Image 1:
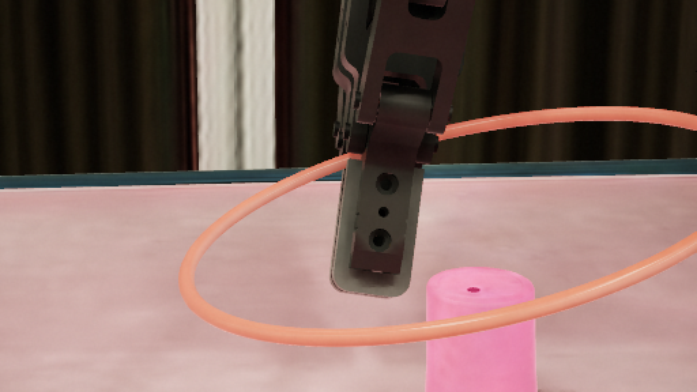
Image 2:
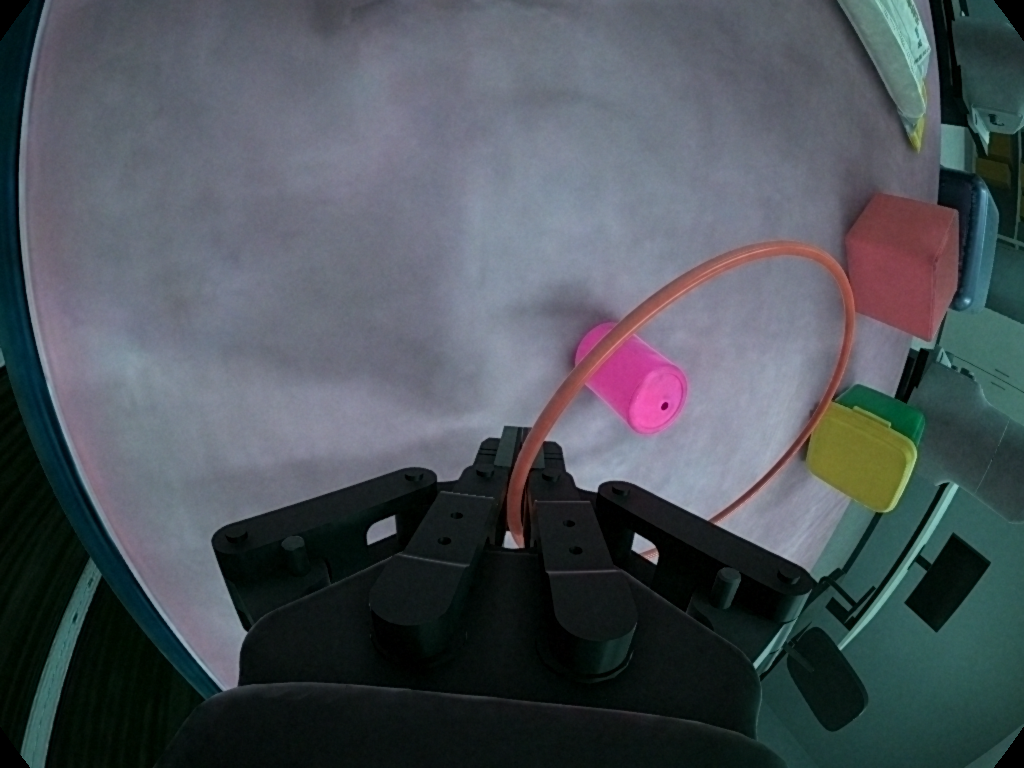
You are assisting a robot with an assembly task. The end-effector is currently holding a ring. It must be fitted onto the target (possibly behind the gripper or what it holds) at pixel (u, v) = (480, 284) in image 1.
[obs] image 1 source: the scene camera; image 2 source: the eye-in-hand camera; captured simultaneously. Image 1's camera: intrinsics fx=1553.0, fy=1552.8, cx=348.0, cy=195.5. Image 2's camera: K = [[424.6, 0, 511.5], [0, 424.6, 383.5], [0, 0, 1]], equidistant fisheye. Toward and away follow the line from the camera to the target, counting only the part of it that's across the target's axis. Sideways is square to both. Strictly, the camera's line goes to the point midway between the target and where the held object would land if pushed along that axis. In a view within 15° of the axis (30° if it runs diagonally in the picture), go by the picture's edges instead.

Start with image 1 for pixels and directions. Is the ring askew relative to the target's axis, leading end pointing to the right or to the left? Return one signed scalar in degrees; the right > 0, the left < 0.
13
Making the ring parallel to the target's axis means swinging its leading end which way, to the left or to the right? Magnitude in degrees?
13° left
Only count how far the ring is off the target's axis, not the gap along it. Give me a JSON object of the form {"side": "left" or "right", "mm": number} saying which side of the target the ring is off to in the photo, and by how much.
{"side": "left", "mm": 5}
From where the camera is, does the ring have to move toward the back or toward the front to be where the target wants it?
back
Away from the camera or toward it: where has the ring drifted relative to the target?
Toward it
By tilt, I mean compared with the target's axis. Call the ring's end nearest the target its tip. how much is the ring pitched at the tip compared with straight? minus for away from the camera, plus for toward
-2°
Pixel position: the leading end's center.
(463, 217)
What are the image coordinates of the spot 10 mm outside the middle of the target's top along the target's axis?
(481, 247)
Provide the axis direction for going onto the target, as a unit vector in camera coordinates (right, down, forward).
[-0.01, 0.96, 0.29]
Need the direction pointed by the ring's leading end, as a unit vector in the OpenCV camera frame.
[0.23, 0.93, 0.30]
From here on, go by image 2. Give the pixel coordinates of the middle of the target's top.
(659, 401)
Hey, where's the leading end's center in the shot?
(709, 442)
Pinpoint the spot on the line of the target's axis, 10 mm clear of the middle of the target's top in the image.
(676, 414)
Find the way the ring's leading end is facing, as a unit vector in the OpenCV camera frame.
[-0.31, -0.60, 0.74]
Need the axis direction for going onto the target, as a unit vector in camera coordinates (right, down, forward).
[-0.33, -0.40, 0.86]
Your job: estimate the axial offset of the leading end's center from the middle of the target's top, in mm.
21
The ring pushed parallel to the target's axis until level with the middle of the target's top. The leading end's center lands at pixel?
(673, 414)
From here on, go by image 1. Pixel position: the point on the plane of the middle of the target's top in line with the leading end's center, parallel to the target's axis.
(461, 296)
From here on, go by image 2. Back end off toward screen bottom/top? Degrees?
Toward screen bottom, 11°
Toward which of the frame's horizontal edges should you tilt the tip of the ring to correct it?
Toward the bottom edge
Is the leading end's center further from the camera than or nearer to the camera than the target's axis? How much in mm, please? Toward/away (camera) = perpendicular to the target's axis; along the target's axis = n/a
10 mm further
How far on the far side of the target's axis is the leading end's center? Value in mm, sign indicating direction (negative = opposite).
10
